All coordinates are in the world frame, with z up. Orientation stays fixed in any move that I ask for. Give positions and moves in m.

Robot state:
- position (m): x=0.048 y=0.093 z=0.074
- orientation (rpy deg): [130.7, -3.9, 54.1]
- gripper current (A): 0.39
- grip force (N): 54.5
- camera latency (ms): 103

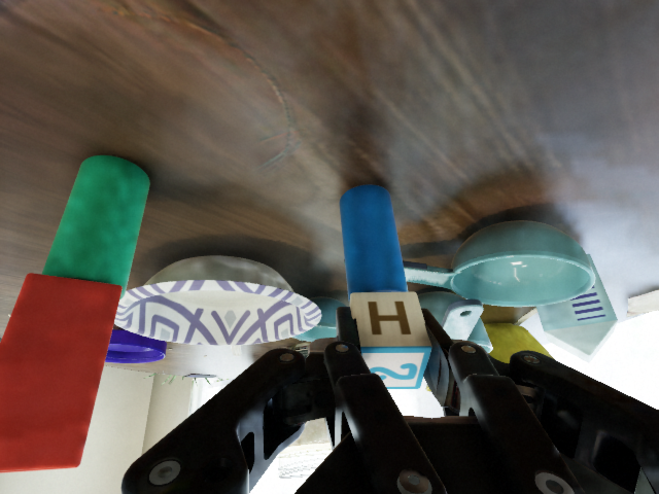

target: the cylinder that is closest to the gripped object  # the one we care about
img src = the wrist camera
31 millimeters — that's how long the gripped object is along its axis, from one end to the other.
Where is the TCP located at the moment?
x=0.048 y=0.093 z=0.074

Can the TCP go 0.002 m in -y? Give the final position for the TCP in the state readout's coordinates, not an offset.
x=0.048 y=0.091 z=0.074
